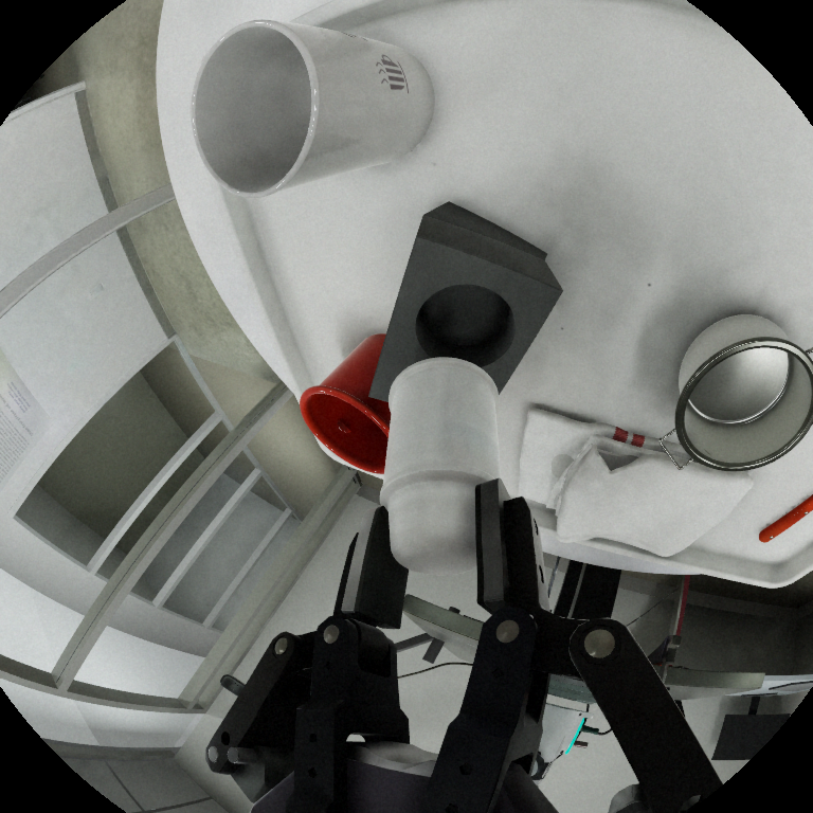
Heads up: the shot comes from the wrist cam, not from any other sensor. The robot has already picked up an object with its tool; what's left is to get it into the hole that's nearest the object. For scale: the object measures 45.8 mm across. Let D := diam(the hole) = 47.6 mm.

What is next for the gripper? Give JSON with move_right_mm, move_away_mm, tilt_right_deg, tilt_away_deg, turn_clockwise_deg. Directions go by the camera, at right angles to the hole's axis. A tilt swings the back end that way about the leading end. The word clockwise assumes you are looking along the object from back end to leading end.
{"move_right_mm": 9.4, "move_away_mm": -12.7, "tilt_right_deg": -2, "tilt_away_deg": 3, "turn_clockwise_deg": 0}
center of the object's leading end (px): (443,401)
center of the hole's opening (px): (465,330)
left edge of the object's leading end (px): (389,402)
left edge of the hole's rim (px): (415,329)
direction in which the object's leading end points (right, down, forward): [0.09, -0.68, 0.73]
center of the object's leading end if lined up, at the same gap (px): (467,379)
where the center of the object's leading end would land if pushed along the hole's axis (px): (446,351)
